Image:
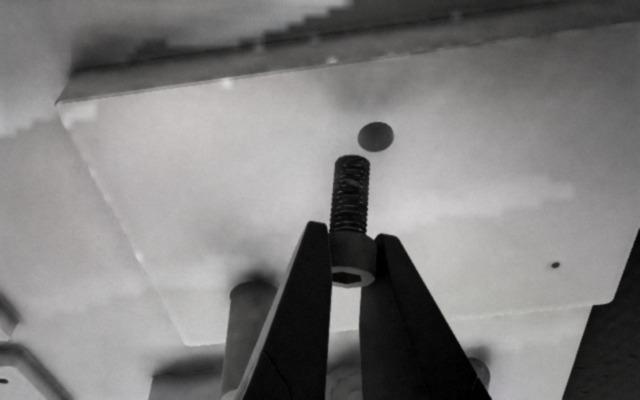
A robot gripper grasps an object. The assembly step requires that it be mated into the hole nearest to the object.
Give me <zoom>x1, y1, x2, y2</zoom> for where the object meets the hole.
<zoom>220, 40, 470, 290</zoom>
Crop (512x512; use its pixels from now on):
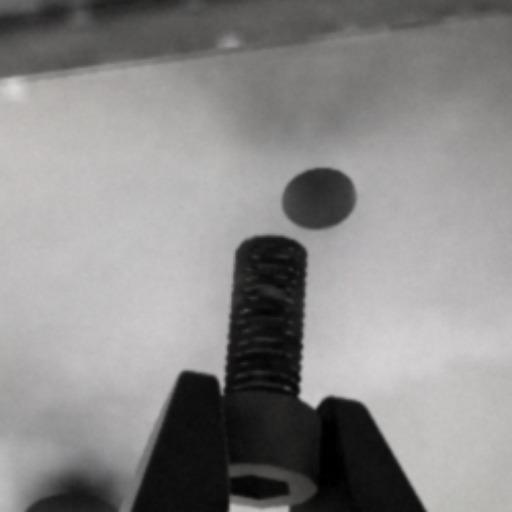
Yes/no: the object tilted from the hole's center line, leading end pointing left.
No
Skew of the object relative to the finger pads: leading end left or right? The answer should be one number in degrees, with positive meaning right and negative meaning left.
2
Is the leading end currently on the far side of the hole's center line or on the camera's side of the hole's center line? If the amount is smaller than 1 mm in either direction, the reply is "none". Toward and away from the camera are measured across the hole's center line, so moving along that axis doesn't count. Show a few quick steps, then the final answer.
Leading end at (271, 251), hole at (319, 199)
Gap along the axis ≈ 11.8 mm
Pushed straight in, it lands at (264, 190)
Its miss has a component of 17.3 px towards the camera
Scale that way ≈ 6.65 px/mm
Offset = 17.3 / 6.65 = 2.6 mm
=> Camera's side
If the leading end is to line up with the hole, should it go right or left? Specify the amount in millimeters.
Right, 6.5 mm
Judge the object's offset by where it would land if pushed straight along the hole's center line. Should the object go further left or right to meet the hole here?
right
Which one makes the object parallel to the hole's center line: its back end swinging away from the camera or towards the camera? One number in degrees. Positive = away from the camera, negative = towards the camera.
-18
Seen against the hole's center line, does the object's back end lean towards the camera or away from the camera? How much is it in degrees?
Away, 18 deg
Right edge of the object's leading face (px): (308, 251)
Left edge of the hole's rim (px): (282, 205)
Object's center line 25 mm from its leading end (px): (257, 456)
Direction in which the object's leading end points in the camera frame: [0.09, -0.88, 0.47]
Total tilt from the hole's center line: 20 deg
